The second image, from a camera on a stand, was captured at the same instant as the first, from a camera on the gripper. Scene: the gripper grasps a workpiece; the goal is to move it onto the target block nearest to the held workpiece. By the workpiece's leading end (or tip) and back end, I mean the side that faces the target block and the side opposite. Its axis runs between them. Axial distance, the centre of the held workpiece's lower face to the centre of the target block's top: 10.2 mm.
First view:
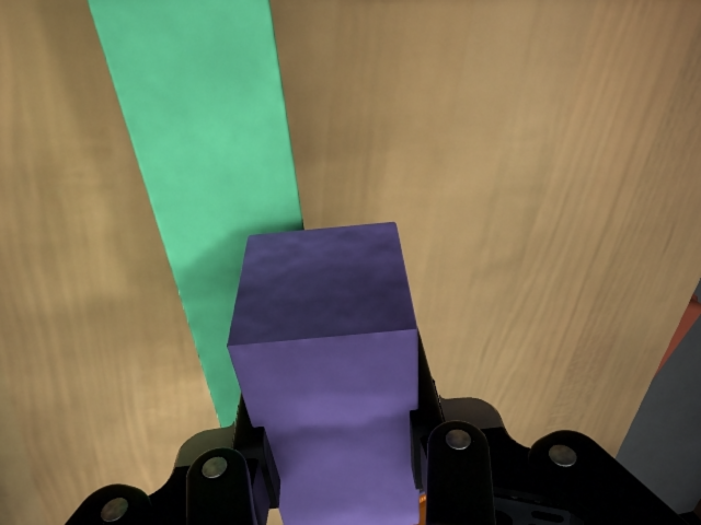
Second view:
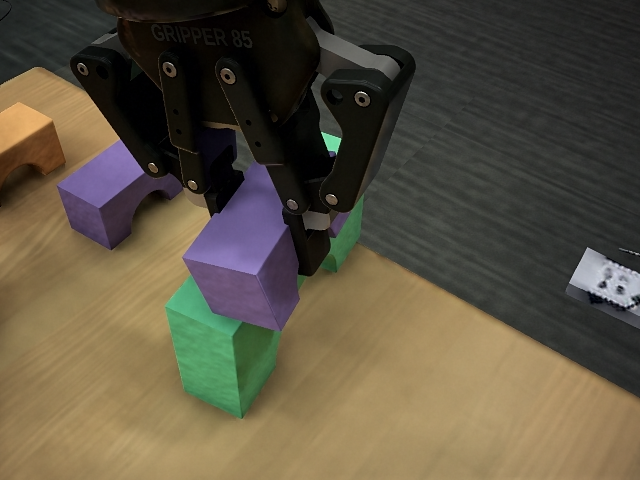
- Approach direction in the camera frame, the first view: [-0.26, -0.49, 0.83]
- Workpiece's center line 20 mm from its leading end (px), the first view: [338, 391]
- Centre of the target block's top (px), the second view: [278, 217]
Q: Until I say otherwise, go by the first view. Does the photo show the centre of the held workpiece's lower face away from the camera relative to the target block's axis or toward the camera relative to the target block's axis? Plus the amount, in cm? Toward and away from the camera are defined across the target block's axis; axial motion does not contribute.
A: Away, 3.41 cm
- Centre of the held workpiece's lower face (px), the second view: [284, 260]
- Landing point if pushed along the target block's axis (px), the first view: [328, 315]
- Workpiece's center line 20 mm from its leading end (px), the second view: [272, 230]
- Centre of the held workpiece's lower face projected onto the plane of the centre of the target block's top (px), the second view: [284, 274]
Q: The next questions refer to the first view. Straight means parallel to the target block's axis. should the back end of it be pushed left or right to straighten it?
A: right
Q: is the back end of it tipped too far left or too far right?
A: left
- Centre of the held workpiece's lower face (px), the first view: [336, 335]
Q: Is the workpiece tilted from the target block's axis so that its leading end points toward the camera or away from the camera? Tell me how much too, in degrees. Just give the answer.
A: Toward, 4°
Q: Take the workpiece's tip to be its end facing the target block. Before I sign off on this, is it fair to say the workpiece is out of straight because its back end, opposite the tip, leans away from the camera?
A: Yes
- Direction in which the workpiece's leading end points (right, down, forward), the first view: [-0.04, -0.61, 0.80]
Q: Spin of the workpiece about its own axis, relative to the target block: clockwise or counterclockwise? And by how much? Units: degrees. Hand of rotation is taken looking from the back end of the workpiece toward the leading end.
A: Counterclockwise, 1°
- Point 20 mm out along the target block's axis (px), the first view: [243, 276]
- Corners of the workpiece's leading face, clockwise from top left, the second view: [287, 200], [352, 211], [281, 332], [211, 312]
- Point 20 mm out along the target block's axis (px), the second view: [277, 188]
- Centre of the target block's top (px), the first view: [236, 237]
